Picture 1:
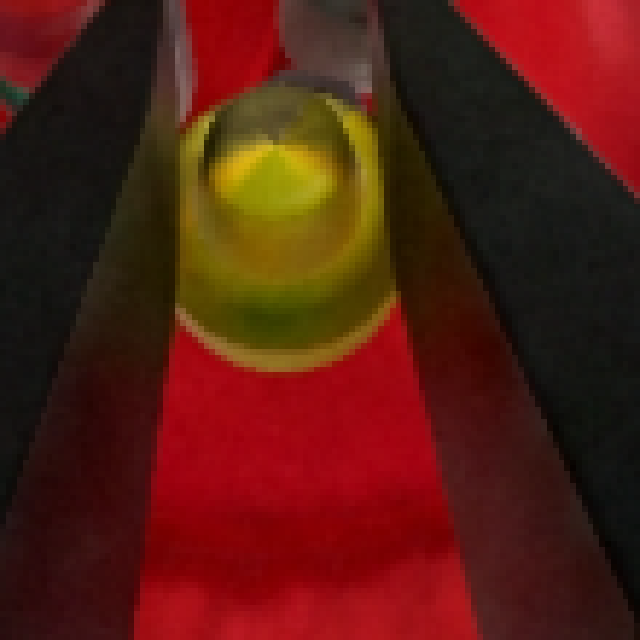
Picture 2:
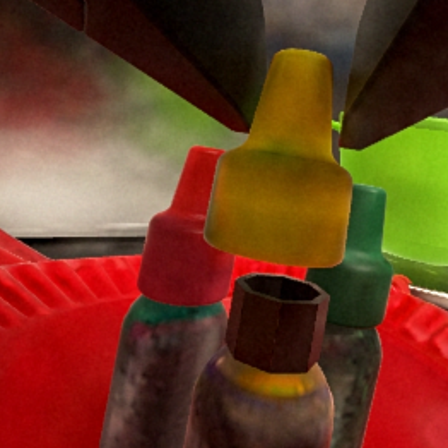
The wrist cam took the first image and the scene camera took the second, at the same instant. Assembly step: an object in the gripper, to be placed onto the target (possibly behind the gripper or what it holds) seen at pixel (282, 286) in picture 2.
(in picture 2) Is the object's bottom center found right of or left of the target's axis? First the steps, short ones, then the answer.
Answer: Bottom at (272, 251), target at (282, 286)
Gap along the axis ≈ 7.7 mm
Pushed straight on, it lands at (263, 301)
Its miss has a component of 16.3 px left
Scale that way ≈ 6.13 px/mm
Offset = 16.3 / 6.13 = 2.7 mm
So: Left

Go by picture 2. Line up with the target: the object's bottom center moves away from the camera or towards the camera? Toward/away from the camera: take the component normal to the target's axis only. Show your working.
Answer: Picture 2: bottom at (272, 251), target at (282, 286)
Picture 1: bottom at (286, 245), target at (299, 151)
Let g be the gap along the axis, d the offset away from picture 2's camera, and s the offset to the right in picture 2
s ≈ -2.7 mm
In picture 2 it looks 4.8 mm out along the axis: 0.96 g + 0.28 d = 4.8
In picture 1 it looks -7.9 mm out along the axis: 0.22 g + 0.96 d + 0.17 s = -7.9
Solving: g = 7.8 mm, d = -9.5 mm
So: Away
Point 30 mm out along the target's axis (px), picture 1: (301, 59)
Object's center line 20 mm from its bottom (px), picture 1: (281, 190)
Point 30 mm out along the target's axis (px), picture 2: (311, 116)
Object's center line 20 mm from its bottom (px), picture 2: (293, 122)
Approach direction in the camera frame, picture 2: [-0.17, 0.99, 0.00]
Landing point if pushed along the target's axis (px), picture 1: (287, 258)
